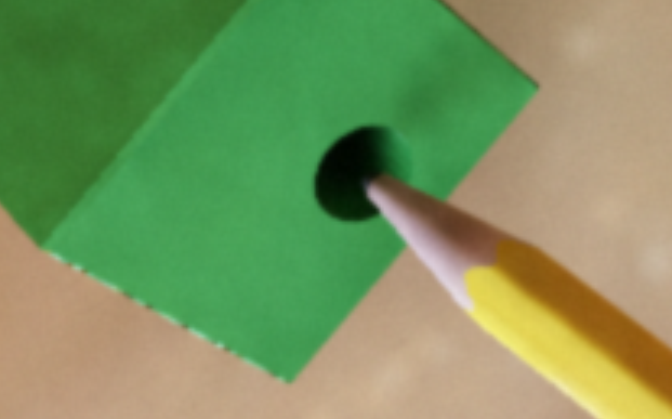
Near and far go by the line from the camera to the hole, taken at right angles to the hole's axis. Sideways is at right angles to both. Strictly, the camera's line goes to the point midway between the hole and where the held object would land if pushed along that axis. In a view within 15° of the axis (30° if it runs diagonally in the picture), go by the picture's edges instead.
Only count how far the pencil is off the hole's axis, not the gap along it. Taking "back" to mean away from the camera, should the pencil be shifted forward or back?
back

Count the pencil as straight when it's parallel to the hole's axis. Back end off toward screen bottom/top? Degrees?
Toward screen top, 4°

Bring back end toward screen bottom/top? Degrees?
Toward screen bottom, 4°
